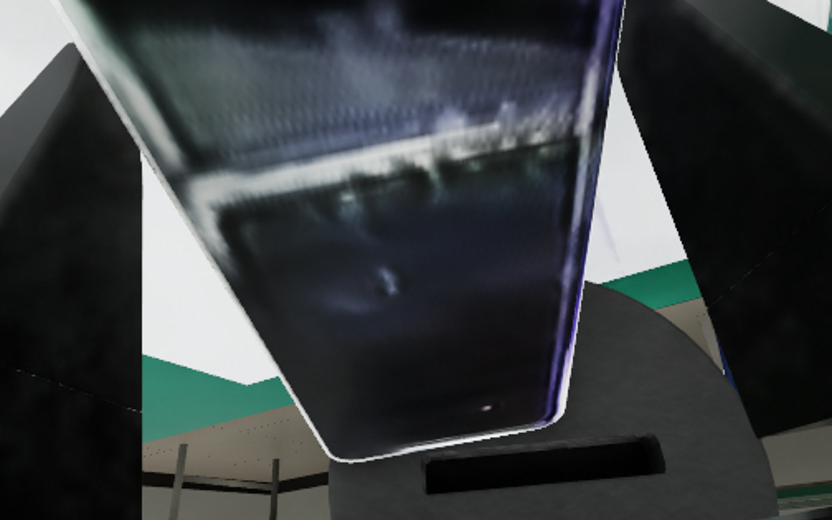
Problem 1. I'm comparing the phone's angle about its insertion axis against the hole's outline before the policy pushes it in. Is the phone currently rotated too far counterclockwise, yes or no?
Yes.
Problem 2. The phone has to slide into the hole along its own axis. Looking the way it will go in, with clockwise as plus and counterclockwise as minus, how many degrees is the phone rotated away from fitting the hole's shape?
-5°
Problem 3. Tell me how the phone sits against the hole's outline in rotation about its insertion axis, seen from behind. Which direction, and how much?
Counterclockwise, 5 degrees
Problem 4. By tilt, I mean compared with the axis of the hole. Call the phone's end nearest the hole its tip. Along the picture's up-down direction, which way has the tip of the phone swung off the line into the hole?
Downward
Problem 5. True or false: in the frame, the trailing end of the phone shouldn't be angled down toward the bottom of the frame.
False
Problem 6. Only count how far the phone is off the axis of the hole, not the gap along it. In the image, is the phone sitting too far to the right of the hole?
No
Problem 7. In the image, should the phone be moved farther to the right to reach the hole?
Yes
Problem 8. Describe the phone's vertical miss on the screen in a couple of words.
Too far up
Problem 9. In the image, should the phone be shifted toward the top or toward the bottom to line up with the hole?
Toward the bottom
